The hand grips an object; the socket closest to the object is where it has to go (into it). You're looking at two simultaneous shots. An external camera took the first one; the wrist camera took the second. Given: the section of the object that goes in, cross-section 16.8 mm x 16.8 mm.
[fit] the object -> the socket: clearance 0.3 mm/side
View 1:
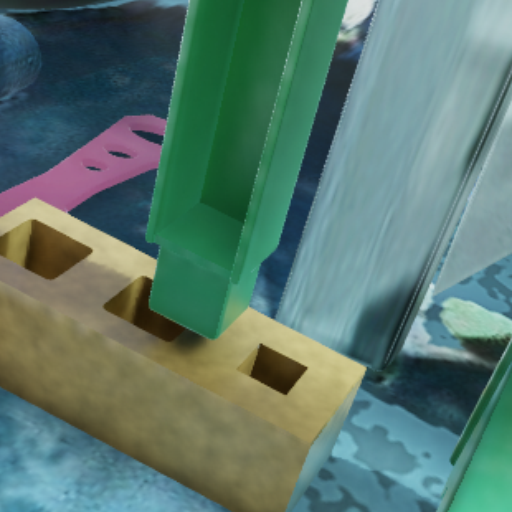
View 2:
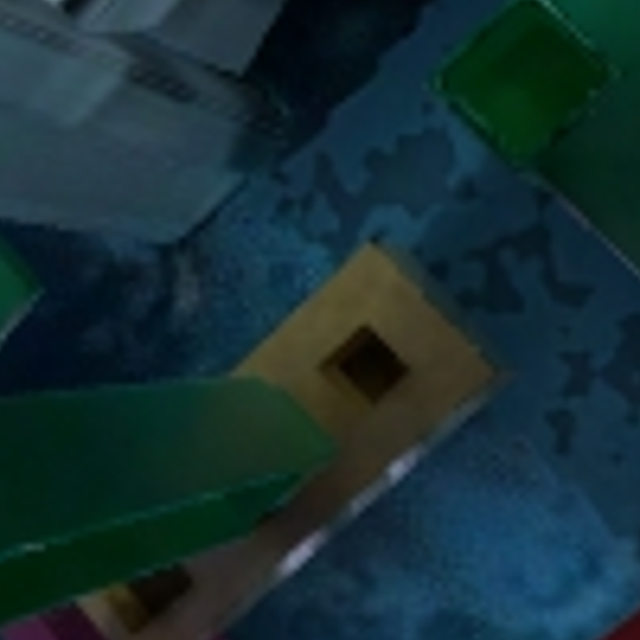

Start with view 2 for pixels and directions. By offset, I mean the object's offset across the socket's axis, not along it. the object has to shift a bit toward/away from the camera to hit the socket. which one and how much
away, 9 mm
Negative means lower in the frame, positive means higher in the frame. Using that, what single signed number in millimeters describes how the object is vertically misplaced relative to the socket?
+4 mm
